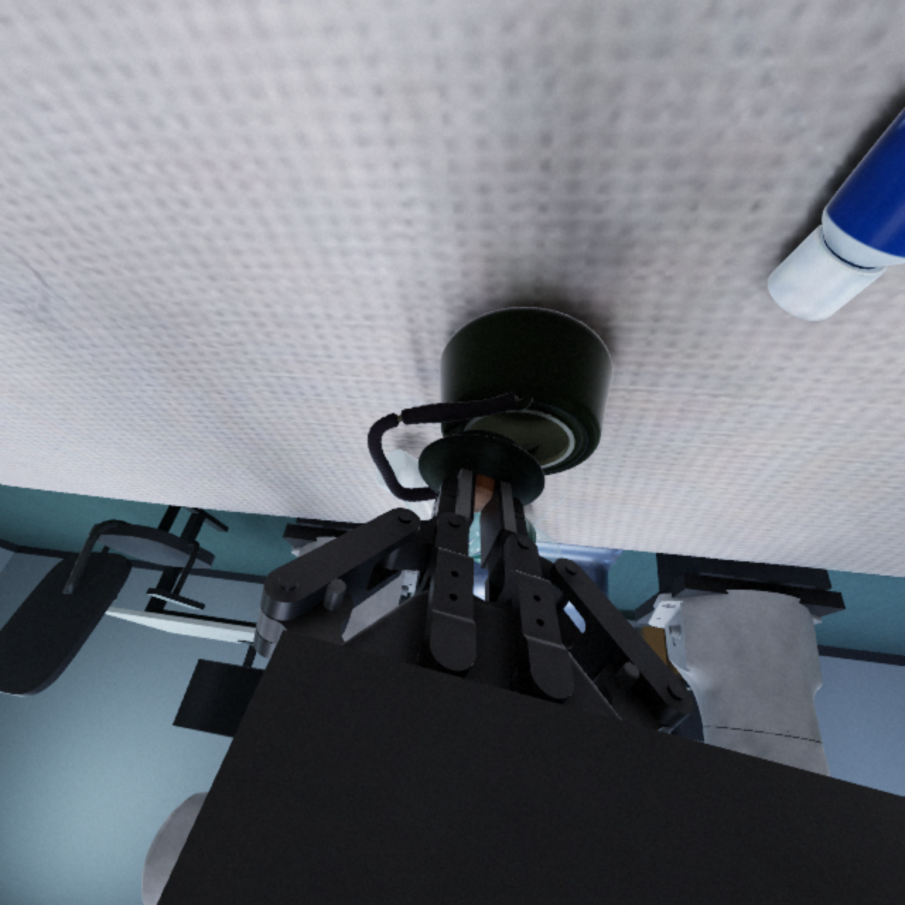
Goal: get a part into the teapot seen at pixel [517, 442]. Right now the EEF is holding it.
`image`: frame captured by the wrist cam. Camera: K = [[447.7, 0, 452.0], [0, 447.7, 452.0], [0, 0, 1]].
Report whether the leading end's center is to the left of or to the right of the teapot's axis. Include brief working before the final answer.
Leading end at x=484, y=456, teapot at x=517, y=442
Gap along the axis ≈ 17.2 mm
Pushed straight in, it lands at x=487, y=427
Its miss has a component of 30.9 px to the left
Scale that way ≈ 1.92 px/mm
Offset = 30.9 / 1.92 = 16.1 mm
=> left

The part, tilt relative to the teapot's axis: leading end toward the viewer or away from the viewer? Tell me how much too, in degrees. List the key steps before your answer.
Leading end at x=484, y=456
20 mm back along its center line: x=477, y=490
If it were straight, that would be at x=479, y=492
The difference has a component of 1.5 px toward the viewer
At about 0.94 px/mm, that's 1.5 / 0.94 = 1.6 mm
Its rear end leans asin(1.6 / 20) = 5° that way, so its leading end points away from the viewer
=> 5 degrees away

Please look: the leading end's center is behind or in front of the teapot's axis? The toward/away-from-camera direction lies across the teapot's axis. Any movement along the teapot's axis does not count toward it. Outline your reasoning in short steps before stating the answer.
Leading end at x=484, y=456, teapot at x=517, y=442
Gap along the axis ≈ 17.2 mm
Pushed straight in, it lands at x=487, y=427
Its miss has a component of 11.6 px toward the viewer
Scale that way ≈ 1.05 px/mm
Offset = 11.6 / 1.05 = 11.0 mm
=> in front

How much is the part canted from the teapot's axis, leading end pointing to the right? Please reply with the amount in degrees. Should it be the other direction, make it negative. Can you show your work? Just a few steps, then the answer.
Leading end at x=484, y=456
20 mm back along its center line: x=477, y=490
If it were straight, that would be at x=479, y=492
The difference has a component of 2.1 px to the left
At about 2.12 px/mm, that's 2.1 / 2.12 = 1.0 mm
Its rear end leans asin(1.0 / 20) = 3° that way, so its leading end points to the right
=> +3
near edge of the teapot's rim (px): x=522, y=412
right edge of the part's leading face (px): x=526, y=462
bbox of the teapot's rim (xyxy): [467, 412, 570, 467]
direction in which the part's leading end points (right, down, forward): [0.20, -0.80, 0.57]
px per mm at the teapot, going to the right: 1.9
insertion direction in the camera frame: [0.15, -0.85, 0.51]
